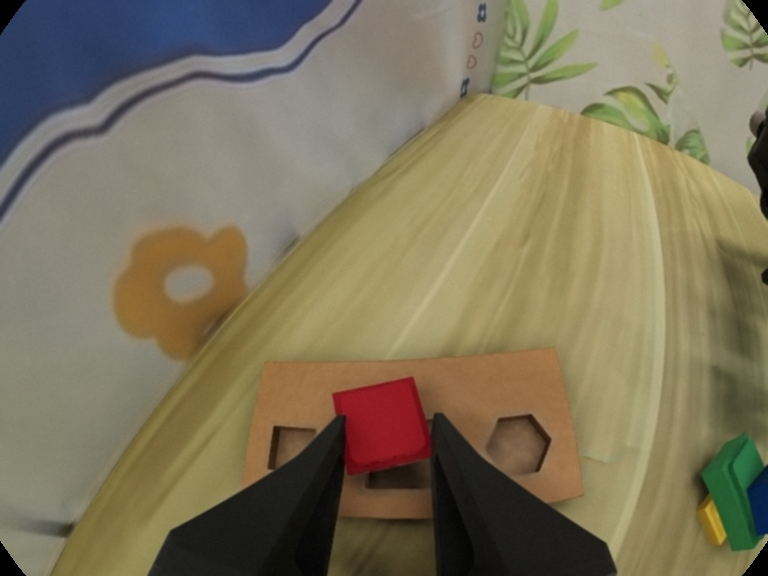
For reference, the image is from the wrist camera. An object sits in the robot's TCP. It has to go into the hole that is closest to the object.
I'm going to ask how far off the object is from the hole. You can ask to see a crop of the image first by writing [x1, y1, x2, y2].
[320, 360, 490, 530]
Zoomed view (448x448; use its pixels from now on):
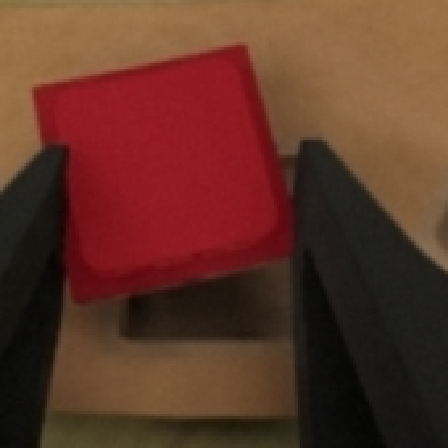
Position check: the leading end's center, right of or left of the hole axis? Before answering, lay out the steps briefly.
Leading end at (164, 182), hole at (217, 247)
Gap along the axis ≈ 26.1 mm
Pushed straight in, it lands at (184, 216)
Its miss has a component of 32.1 px left
Scale that way ≈ 5.73 px/mm
Offset = 32.1 / 5.73 = 5.6 mm
=> left
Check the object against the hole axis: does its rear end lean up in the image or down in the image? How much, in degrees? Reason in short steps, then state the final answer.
Leading end at (164, 182)
10 mm back along its center line: (163, 169)
If it were straight, that would be at (154, 165)
The difference has a component of 4.0 px down in the image
At about 6.86 px/mm, that's 4.0 / 6.86 = 0.6 mm
Its rear end leans asin(0.6 / 10) = 3° that way, so its leading end points up in the image
=> down, 3°
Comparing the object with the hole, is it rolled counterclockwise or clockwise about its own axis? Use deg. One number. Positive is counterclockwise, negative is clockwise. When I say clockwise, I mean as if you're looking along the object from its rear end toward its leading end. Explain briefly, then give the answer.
Across its leading end, its midline runs from (58, 203) to (267, 157)
Matched to the hole, that would run from (56, 178) to (271, 182)
So it's rolled about 14° counterclockwise
=> 14
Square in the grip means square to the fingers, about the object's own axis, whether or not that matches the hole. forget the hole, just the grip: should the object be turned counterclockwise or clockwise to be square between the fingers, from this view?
clockwise
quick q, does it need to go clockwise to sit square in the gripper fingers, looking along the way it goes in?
yes
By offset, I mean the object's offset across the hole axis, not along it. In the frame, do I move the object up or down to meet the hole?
down
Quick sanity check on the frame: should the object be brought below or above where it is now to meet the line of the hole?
Below
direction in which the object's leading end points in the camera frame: [0.00, 0.59, 0.81]
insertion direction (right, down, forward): [0.13, 0.63, 0.76]
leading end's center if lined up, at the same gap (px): (202, 219)
